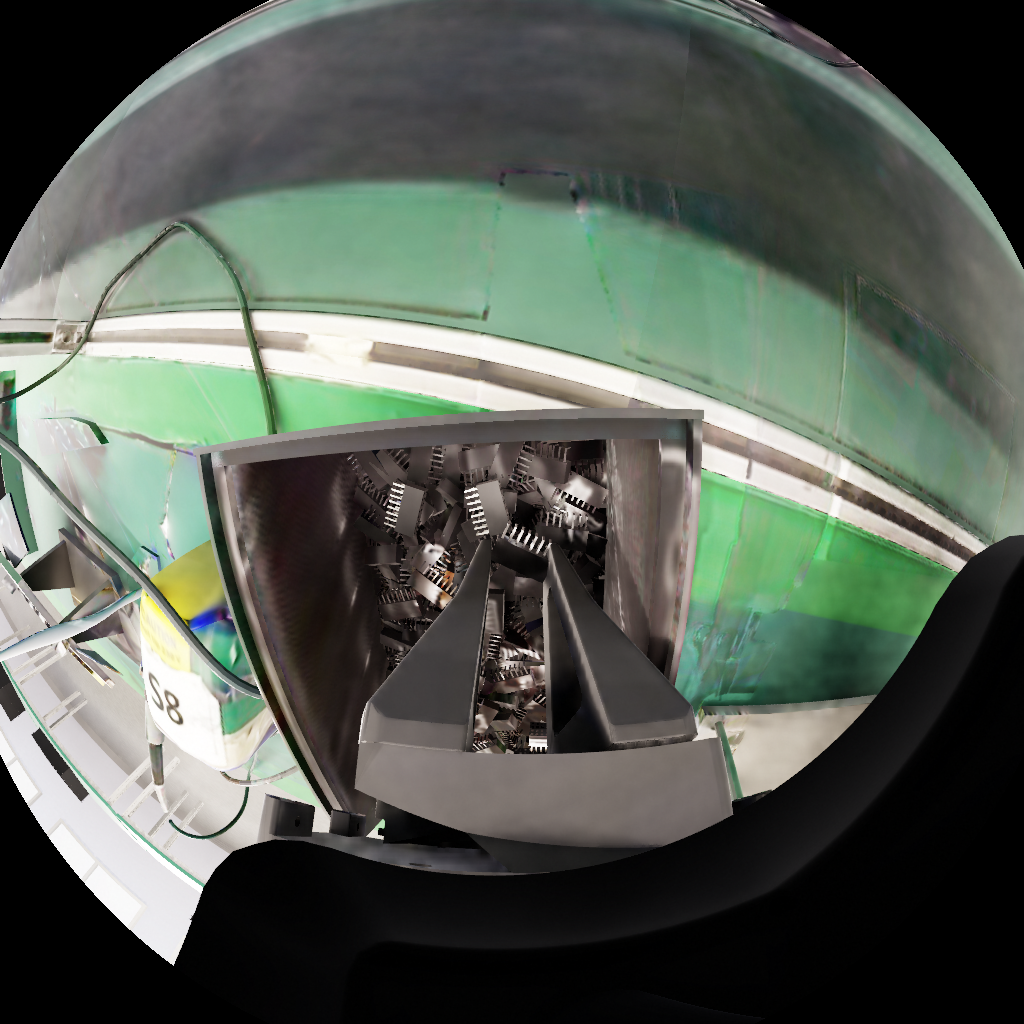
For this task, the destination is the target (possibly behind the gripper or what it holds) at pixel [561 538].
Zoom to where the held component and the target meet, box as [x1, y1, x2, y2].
[410, 460, 610, 660]
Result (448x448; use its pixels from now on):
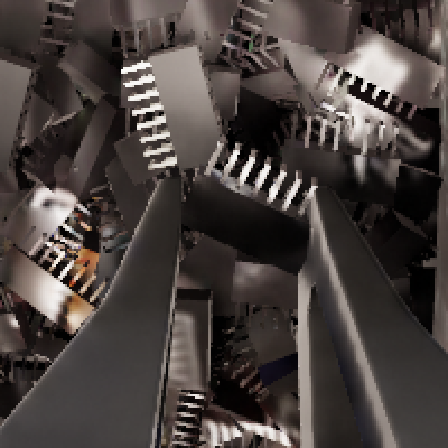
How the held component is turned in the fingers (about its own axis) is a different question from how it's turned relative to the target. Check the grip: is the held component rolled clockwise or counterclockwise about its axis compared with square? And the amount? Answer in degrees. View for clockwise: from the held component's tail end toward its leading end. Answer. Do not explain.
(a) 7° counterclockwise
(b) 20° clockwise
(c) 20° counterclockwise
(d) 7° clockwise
b
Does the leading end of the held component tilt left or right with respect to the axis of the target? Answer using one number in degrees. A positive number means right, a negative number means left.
0
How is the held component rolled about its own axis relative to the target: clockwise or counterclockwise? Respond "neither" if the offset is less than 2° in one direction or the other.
Clockwise
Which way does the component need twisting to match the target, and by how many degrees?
Counterclockwise, 19°
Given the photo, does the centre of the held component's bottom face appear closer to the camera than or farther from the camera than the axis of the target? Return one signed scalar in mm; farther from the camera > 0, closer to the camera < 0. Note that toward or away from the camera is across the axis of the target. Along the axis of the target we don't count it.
-2
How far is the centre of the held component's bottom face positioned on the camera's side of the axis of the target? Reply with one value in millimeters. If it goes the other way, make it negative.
2
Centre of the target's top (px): (339, 176)
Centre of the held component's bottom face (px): (257, 198)
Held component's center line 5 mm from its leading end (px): (255, 210)
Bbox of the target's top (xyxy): [277, 145, 401, 206]
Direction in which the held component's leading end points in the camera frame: [0.09, -0.27, 0.96]
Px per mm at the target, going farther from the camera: 5.4
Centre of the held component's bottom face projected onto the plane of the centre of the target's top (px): (265, 161)
